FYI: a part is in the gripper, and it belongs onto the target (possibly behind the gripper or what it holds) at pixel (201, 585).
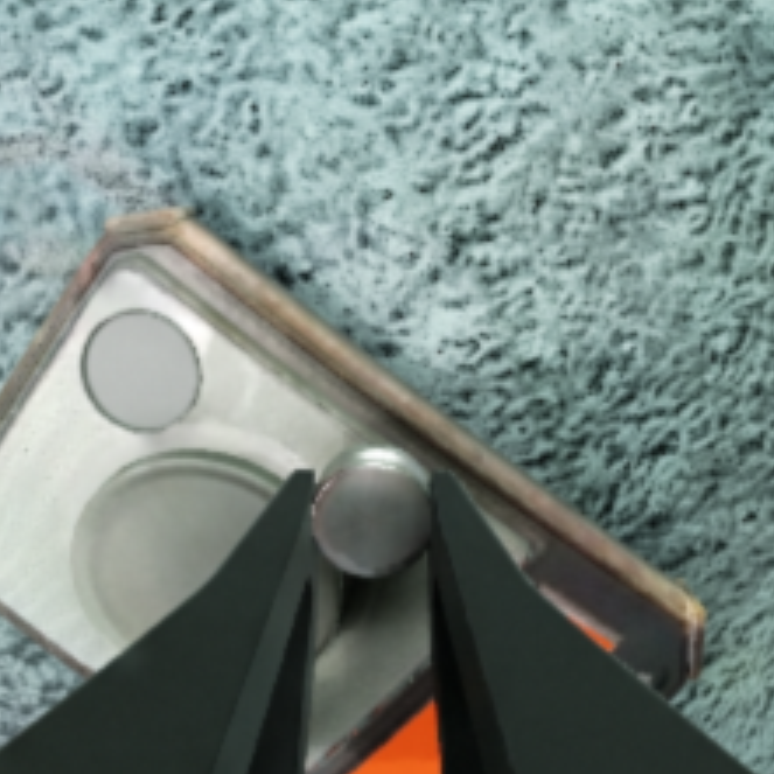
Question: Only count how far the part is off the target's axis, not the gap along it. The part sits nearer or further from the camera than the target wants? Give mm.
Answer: Nearer, 25.5 mm.

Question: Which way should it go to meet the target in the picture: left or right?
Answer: Left

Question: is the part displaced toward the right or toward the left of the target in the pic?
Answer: toward the right
